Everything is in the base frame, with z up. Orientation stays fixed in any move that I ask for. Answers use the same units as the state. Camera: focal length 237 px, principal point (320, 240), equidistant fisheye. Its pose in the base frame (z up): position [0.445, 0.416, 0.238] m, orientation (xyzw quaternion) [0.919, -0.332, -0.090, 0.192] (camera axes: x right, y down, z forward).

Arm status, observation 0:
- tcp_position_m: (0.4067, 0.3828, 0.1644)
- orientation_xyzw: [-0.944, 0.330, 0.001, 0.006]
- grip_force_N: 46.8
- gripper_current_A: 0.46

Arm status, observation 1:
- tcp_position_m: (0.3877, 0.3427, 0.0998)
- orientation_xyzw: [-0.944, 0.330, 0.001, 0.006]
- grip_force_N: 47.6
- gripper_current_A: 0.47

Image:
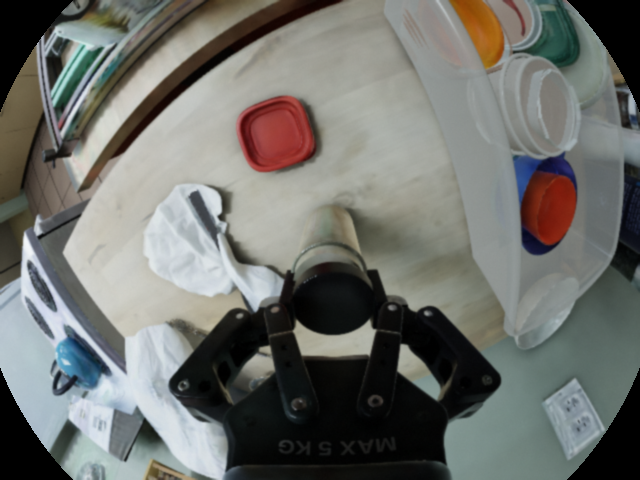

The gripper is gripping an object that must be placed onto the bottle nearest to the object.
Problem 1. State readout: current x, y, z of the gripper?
(0.3877, 0.3427, 0.0998)
